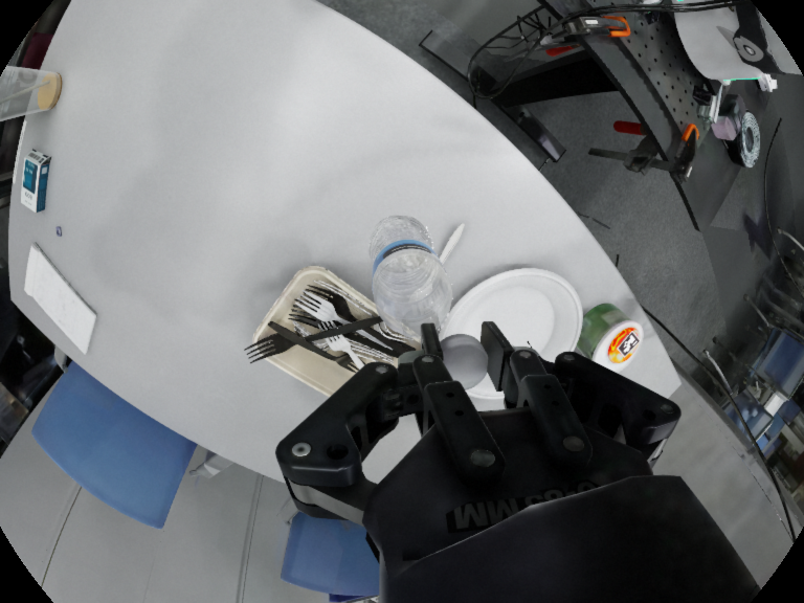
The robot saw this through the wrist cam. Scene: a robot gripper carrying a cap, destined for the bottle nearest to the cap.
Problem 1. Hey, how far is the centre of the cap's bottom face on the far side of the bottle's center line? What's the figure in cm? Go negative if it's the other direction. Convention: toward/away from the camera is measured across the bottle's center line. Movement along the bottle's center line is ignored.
-0.06

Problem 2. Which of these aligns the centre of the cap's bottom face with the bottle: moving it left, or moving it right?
left

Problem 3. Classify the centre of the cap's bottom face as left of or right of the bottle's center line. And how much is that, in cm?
right, 1.50 cm

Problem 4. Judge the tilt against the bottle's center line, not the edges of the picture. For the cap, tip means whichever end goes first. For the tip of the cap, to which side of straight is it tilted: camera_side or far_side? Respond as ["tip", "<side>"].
["tip", "far_side"]

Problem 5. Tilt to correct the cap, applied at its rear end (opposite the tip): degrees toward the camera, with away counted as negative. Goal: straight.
-7°

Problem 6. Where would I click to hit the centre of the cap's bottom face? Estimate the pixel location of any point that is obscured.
(457, 357)

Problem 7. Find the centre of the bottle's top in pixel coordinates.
(422, 330)

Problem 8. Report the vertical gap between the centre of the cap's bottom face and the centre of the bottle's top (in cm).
3.58 cm

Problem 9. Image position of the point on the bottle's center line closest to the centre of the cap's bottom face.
(431, 366)

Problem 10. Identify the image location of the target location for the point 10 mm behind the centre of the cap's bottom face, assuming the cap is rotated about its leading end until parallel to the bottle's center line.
(461, 368)

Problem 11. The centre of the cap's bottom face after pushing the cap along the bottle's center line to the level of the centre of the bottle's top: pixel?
(444, 322)
